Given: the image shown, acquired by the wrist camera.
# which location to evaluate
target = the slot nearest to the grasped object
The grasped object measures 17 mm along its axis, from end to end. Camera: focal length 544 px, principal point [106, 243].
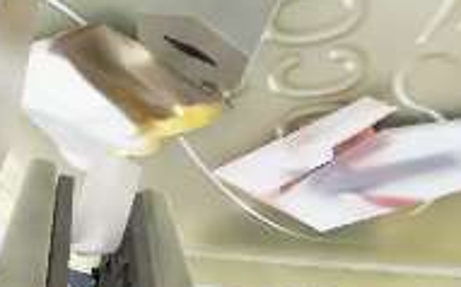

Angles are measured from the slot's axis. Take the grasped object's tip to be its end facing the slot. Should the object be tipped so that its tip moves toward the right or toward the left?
Its tip should move toward the right.
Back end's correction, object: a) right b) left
b
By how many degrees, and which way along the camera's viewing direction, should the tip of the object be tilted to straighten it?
29° toward the camera
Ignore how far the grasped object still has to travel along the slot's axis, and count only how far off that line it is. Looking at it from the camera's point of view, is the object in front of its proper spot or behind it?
behind
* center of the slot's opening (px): [189, 50]
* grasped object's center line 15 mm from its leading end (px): [91, 244]
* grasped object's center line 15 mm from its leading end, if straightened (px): [73, 252]
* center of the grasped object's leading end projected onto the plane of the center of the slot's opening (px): [170, 51]
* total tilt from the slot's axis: 29°
